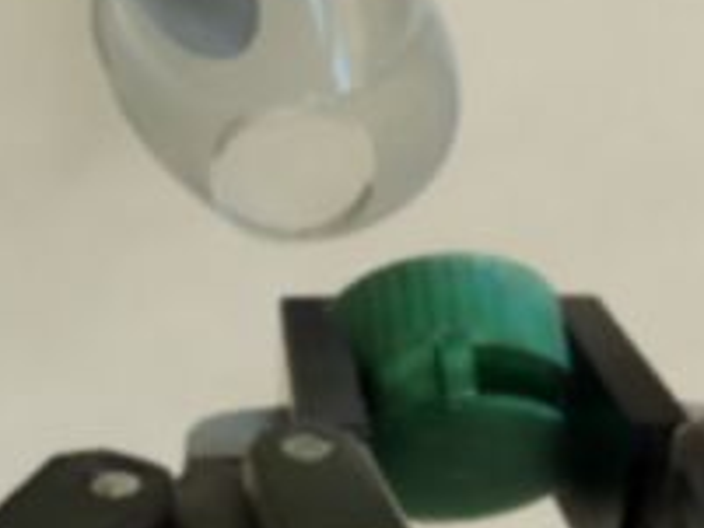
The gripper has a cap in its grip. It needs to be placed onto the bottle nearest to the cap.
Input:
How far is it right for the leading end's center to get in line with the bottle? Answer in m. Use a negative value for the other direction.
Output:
-0.016
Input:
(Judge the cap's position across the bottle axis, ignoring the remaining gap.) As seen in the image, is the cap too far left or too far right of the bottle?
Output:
Too far right
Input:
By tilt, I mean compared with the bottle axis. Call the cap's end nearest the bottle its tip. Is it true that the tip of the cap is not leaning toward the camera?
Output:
No
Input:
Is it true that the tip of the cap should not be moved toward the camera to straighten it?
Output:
Yes
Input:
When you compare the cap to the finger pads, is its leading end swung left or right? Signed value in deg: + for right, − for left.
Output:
0
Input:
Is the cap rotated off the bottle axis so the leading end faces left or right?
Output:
right
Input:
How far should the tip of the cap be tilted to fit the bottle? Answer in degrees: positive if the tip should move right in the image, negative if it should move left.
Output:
-3°
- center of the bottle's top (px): (291, 165)
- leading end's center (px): (437, 324)
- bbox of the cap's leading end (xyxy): [318, 251, 559, 388]
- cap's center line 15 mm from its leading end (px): (452, 428)
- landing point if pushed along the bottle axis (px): (400, 161)
